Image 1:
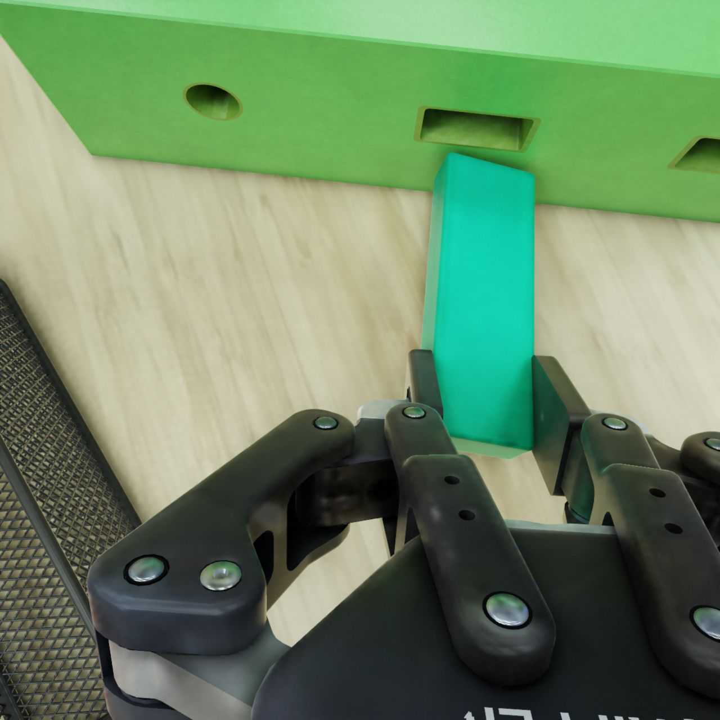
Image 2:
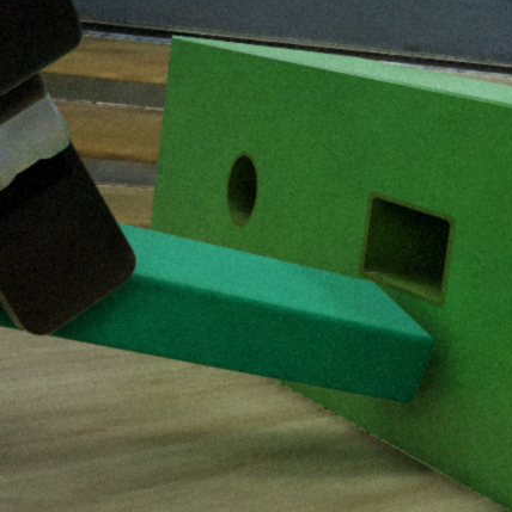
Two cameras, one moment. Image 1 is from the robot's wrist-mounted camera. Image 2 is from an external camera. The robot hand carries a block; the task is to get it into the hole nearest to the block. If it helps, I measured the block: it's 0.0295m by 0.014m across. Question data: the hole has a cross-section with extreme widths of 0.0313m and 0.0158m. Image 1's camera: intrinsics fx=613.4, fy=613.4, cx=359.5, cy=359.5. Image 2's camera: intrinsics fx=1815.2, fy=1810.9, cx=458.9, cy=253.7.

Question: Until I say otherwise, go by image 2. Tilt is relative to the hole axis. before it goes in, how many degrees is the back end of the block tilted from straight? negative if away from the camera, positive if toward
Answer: +2°

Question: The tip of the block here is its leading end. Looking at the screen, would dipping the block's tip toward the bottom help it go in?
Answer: No

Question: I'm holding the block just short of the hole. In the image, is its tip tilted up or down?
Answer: Down

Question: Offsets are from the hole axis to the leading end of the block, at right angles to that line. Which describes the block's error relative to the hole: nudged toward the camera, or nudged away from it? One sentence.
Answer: It's nudged toward the camera.

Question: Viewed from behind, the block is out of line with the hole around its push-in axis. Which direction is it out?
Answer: Clockwise

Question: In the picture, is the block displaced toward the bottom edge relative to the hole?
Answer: Yes

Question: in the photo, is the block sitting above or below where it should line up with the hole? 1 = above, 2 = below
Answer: 2

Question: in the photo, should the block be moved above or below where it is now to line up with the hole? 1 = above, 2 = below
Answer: 1

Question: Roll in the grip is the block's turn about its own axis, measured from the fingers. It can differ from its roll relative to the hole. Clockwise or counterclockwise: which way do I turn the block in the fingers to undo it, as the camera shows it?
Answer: counterclockwise

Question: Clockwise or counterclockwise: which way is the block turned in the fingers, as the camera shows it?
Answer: clockwise
